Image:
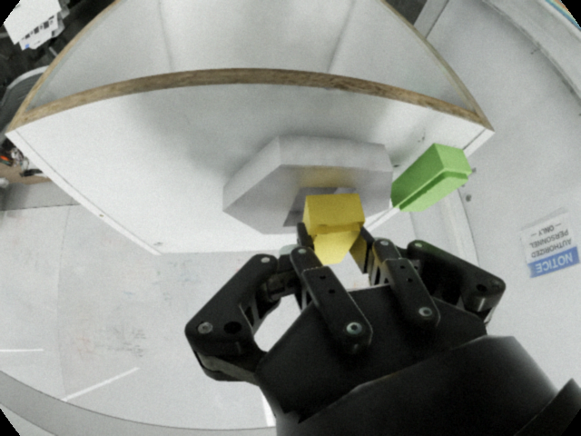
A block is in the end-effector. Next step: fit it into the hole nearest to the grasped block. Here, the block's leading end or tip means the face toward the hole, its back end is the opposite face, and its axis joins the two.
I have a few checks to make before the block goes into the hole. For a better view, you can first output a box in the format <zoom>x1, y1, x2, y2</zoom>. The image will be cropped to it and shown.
<zoom>230, 130, 380, 280</zoom>
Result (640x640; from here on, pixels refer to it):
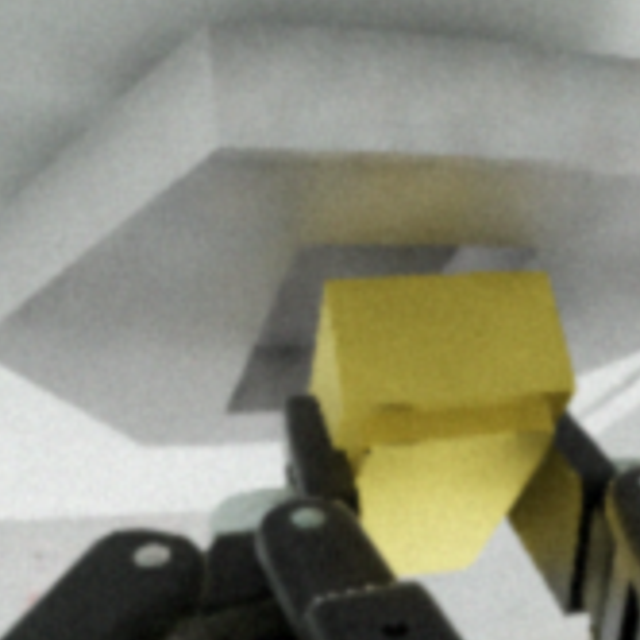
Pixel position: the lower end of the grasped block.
(405, 384)
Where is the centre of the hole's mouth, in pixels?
(360, 342)
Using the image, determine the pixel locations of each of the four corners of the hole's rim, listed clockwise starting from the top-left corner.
(299, 244), (540, 247), (399, 408), (223, 414)
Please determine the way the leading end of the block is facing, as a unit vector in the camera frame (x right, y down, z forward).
[-0.09, -0.88, 0.48]
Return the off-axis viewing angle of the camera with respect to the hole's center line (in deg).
68
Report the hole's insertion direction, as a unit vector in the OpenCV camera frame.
[-0.10, -0.93, 0.35]
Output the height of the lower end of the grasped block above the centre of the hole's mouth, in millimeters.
8.5
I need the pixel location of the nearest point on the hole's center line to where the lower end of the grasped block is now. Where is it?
(366, 390)
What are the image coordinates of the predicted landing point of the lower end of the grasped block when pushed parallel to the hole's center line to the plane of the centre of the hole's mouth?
(397, 336)
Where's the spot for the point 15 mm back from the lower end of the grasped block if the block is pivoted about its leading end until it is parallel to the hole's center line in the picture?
(418, 471)
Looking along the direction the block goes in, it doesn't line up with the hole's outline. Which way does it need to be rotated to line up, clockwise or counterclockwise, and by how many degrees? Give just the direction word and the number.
clockwise 8
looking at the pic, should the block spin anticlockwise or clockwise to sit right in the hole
clockwise
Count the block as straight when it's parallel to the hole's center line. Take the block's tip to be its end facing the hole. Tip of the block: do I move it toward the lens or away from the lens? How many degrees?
Toward the lens, 8°
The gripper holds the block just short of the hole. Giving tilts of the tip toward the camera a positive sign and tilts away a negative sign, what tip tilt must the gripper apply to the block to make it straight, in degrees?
+8°
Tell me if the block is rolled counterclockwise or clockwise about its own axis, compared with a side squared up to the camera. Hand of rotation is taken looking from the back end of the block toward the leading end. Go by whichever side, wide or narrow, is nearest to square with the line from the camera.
clockwise
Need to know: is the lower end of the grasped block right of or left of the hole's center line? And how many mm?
6.4 mm right
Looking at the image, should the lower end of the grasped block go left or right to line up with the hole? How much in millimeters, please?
6.4 mm left
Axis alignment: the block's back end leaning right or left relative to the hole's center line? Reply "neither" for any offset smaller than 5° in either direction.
neither
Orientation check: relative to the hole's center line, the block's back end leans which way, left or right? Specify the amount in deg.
1° right
